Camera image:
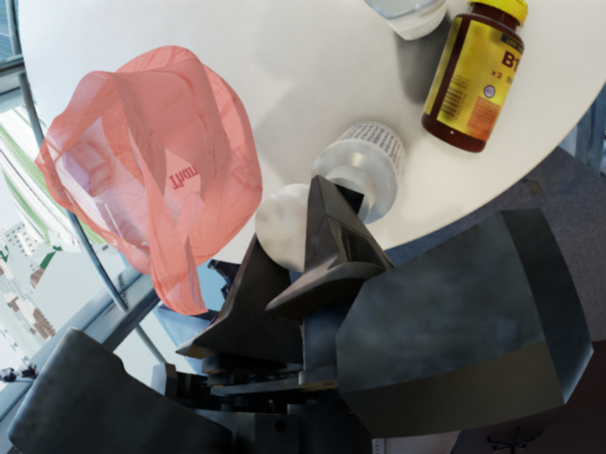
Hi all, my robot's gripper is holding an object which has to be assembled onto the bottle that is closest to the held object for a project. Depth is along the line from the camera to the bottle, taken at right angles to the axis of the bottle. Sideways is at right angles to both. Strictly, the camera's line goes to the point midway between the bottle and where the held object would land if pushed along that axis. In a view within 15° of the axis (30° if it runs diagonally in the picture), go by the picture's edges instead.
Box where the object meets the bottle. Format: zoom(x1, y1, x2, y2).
zoom(210, 130, 380, 300)
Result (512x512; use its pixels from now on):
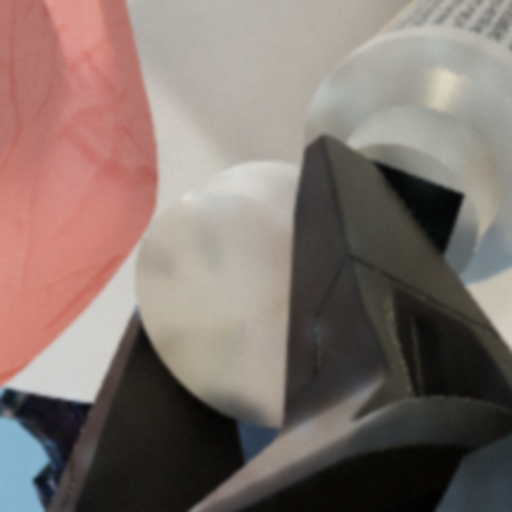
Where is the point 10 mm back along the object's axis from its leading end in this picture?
(255, 304)
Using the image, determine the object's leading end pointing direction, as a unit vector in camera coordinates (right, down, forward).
[0.45, -0.42, 0.78]
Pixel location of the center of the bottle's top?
(395, 222)
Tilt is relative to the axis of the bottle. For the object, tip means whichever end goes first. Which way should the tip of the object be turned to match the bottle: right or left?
Left
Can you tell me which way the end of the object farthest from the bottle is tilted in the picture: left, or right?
Left
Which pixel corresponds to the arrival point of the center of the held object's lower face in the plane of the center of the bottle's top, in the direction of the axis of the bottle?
(339, 205)
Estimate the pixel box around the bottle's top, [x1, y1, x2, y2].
[316, 143, 477, 296]
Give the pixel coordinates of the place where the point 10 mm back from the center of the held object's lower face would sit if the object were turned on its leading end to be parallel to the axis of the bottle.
(261, 309)
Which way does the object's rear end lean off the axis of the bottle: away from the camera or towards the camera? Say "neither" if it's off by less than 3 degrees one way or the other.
neither
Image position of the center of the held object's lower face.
(285, 277)
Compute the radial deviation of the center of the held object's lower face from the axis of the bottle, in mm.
11.0
